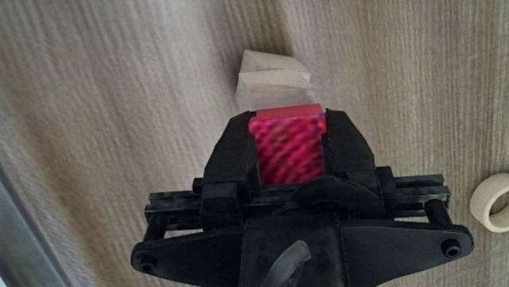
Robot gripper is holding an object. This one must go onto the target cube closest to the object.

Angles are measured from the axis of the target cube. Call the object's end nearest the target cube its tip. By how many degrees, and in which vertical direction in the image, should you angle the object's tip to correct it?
13° up
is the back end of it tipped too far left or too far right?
left
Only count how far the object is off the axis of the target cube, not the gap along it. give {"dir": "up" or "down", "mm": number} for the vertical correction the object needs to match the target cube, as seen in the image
{"dir": "up", "mm": 3.2}
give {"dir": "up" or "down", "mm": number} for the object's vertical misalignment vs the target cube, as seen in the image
{"dir": "down", "mm": 3.2}
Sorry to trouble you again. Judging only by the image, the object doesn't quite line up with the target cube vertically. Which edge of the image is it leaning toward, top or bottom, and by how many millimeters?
Bottom, 3.2 mm
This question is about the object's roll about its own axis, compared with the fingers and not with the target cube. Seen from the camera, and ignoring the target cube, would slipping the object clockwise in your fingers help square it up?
Yes
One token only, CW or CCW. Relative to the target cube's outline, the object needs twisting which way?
CW
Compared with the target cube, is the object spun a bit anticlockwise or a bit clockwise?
anticlockwise
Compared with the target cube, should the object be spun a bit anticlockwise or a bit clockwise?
clockwise
